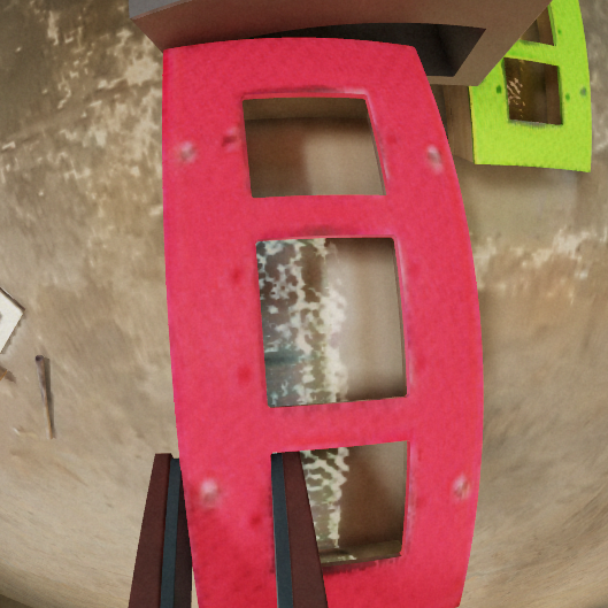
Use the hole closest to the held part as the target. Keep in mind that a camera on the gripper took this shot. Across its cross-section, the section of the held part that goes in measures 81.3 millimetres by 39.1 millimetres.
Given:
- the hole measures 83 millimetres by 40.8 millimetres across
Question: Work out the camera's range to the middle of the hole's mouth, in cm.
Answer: 15.4 cm
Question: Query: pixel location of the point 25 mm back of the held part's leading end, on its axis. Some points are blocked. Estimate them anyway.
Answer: (299, 127)
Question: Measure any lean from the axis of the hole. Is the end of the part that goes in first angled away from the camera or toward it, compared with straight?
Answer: away
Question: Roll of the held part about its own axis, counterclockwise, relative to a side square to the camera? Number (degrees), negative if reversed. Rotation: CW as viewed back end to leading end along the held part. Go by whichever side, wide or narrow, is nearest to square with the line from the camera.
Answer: -10
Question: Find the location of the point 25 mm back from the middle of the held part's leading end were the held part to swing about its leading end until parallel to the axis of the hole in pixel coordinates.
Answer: (302, 134)
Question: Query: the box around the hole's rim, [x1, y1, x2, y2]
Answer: [236, 28, 486, 89]
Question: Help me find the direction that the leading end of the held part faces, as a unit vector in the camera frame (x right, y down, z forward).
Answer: [-0.07, -1.00, -0.05]
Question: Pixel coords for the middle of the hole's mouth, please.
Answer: (362, 53)
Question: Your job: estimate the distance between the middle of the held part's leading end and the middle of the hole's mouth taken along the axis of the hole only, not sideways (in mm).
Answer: 6.6
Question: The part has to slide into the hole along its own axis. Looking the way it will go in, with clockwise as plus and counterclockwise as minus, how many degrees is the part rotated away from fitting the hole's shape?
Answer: +11°
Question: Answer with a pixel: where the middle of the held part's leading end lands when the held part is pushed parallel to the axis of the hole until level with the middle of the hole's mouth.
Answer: (287, 60)
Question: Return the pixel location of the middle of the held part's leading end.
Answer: (290, 74)
